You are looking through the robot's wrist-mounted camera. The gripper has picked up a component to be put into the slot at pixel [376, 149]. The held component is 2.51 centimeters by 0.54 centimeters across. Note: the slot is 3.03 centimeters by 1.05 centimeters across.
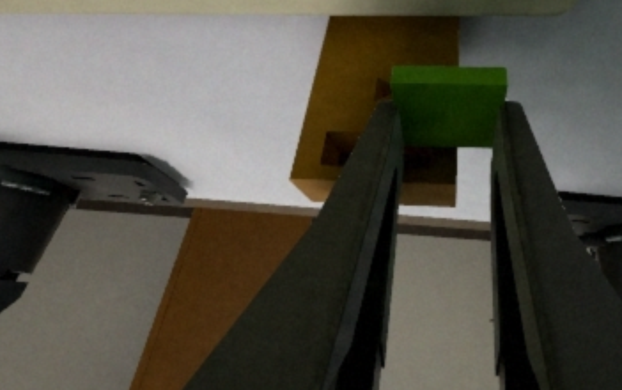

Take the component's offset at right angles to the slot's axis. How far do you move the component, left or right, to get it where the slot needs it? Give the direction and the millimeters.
20 mm left
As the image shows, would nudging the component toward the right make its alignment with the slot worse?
Yes
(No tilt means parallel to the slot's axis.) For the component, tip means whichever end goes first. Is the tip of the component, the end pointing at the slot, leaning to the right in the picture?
No
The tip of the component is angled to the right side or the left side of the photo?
It is angled to the left side.
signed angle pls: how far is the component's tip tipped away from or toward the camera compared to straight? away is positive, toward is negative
-7°
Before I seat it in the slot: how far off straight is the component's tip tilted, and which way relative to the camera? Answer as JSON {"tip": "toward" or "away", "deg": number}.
{"tip": "toward", "deg": 7}
